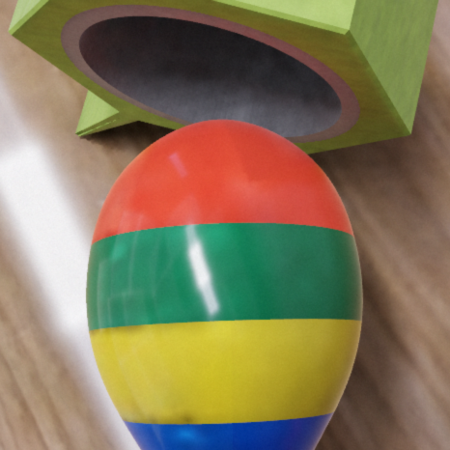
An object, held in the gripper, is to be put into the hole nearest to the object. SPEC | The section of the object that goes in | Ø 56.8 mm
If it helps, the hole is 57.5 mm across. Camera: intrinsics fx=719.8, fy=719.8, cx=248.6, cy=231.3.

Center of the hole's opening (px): (210, 85)
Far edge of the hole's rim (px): (201, 125)
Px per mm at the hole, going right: 4.6
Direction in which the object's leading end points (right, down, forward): [-0.03, -0.99, 0.17]
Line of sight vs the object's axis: 71.7 degrees
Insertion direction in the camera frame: [0.23, -0.96, 0.18]
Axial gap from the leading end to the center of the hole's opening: 6.8 mm
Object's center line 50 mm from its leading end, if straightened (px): (162, 348)
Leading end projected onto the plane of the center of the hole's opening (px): (227, 95)

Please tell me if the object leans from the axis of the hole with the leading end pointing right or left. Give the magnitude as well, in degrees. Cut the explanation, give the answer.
Left, 15.4 degrees

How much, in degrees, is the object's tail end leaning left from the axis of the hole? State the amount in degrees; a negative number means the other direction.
-15.4

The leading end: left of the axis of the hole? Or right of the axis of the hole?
Right

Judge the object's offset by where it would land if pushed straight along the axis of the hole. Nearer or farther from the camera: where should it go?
nearer

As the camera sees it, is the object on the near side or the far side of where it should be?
the far side
